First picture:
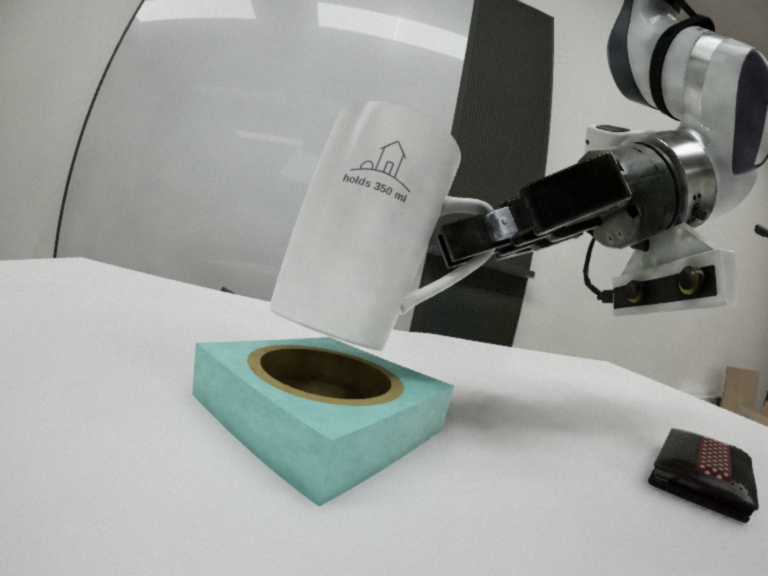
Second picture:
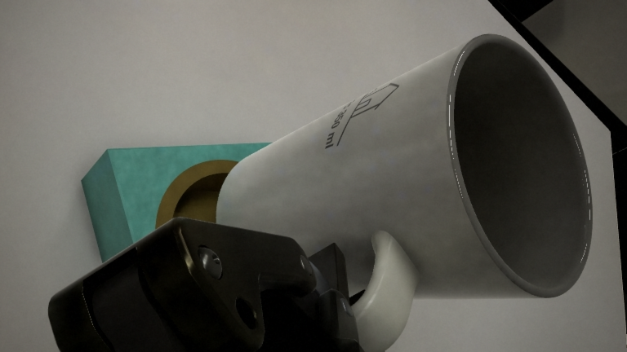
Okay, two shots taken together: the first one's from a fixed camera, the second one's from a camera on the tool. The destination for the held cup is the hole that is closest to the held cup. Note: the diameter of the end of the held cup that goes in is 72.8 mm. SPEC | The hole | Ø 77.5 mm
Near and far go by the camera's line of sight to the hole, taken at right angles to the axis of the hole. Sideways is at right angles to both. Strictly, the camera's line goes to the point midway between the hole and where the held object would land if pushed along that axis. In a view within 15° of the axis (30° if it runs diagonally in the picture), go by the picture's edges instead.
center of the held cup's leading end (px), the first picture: [325, 330]
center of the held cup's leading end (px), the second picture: [278, 224]
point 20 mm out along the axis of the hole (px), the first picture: [332, 337]
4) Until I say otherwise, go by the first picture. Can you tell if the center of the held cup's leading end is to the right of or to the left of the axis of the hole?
left
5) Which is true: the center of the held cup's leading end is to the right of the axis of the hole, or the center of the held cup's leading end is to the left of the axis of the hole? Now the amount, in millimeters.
left, 5 mm
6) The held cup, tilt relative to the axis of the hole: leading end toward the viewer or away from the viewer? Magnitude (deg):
toward, 9 degrees
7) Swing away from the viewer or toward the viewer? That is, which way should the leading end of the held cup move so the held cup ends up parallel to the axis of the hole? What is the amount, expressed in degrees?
away, 9 degrees
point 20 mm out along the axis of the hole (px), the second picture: [267, 230]
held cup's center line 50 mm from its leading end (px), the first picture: [355, 249]
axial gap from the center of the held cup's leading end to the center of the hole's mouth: 23 mm
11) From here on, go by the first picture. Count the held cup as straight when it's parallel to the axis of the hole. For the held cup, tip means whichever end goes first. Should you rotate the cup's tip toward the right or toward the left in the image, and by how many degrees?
Toward the right, 8°
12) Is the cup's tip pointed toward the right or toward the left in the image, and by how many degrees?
Toward the left, 8°
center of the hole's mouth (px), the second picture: [244, 244]
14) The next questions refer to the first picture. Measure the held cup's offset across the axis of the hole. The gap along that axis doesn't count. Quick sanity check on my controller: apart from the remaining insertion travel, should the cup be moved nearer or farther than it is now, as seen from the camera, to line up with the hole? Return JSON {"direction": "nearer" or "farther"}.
{"direction": "nearer"}
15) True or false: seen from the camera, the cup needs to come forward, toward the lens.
True
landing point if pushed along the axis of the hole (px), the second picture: [252, 241]
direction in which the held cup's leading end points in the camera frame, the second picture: [-0.66, 0.22, 0.72]
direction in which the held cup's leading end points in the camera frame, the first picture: [-0.33, 0.94, -0.11]
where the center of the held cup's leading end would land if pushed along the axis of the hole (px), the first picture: [318, 367]
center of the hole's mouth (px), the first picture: [326, 370]
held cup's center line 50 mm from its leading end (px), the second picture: [354, 205]
